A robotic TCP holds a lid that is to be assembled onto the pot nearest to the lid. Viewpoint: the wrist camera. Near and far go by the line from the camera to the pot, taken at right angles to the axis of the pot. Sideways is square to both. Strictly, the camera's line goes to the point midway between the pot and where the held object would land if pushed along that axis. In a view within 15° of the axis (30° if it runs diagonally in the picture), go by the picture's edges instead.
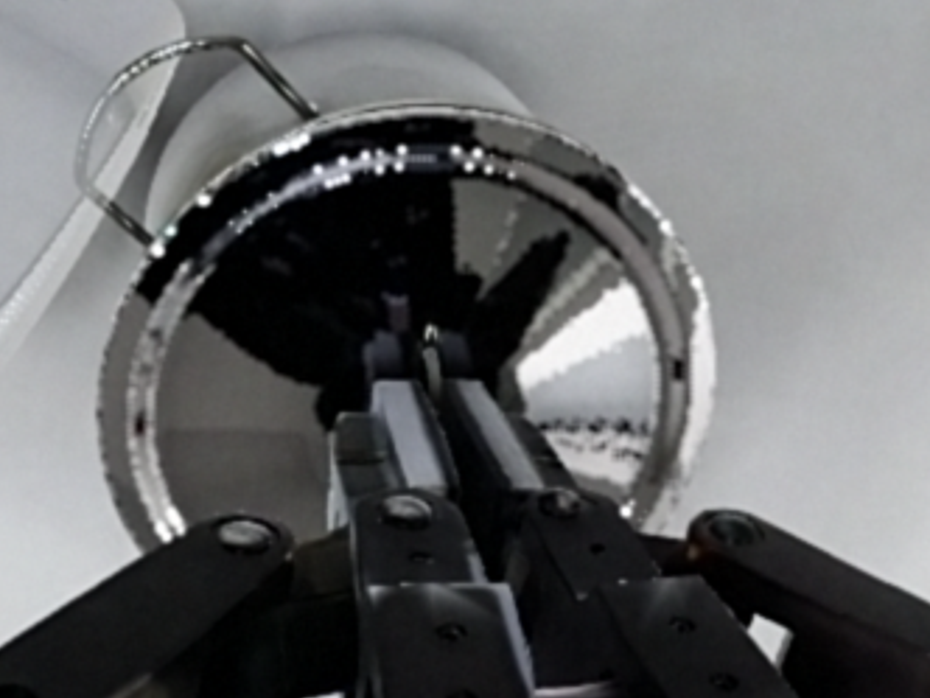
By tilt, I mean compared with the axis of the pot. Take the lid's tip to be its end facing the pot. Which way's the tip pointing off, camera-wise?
Away from the camera.

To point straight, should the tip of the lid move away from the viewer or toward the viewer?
toward

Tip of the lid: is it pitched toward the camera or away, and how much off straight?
Away, 4°
